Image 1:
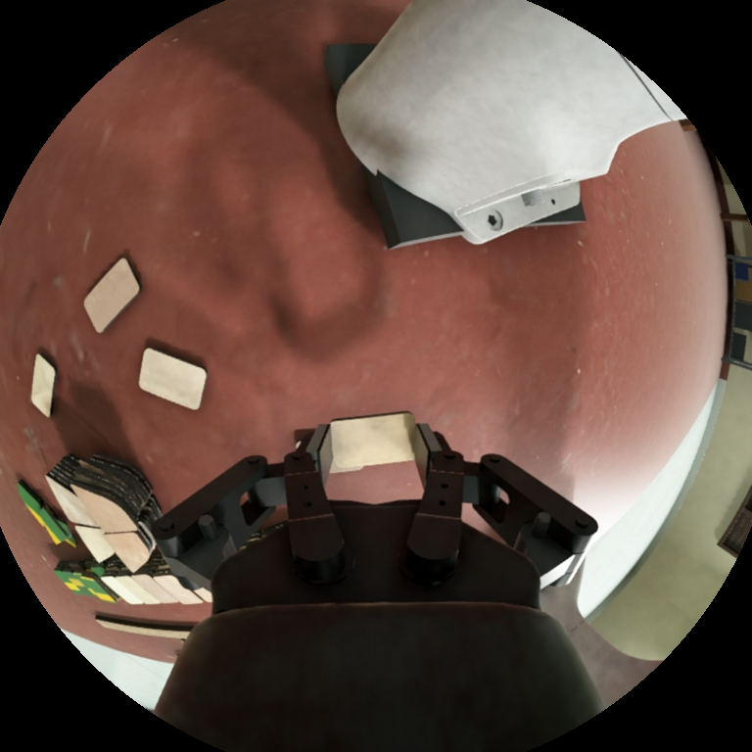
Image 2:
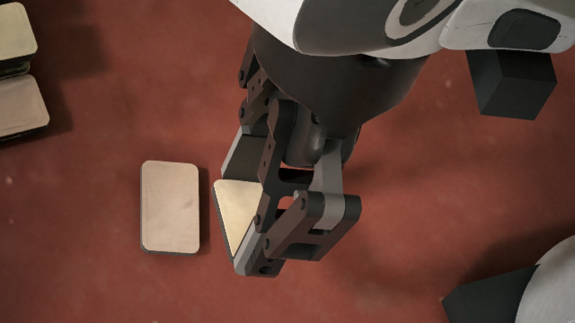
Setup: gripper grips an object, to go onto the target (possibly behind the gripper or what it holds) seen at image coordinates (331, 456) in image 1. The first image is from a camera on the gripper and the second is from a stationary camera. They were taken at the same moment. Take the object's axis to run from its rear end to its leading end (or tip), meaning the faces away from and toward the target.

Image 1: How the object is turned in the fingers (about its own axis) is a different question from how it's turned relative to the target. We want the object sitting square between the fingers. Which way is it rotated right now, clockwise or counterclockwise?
Right now it's rotated counterclockwise, by 6°.

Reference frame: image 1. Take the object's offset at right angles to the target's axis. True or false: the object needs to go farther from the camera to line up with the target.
True

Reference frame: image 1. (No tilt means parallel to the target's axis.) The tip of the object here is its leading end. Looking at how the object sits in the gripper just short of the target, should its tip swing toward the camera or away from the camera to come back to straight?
Its tip should swing 10° toward the camera.

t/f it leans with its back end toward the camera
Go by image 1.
true

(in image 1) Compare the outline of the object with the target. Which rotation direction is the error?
Counterclockwise

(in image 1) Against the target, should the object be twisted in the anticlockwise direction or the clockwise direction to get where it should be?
clockwise

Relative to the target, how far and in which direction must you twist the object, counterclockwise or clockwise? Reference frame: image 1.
Twist it 7° clockwise.

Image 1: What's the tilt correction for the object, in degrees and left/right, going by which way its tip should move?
13° left

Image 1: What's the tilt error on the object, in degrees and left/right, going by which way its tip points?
13° right

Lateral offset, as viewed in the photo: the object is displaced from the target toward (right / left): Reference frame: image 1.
Right
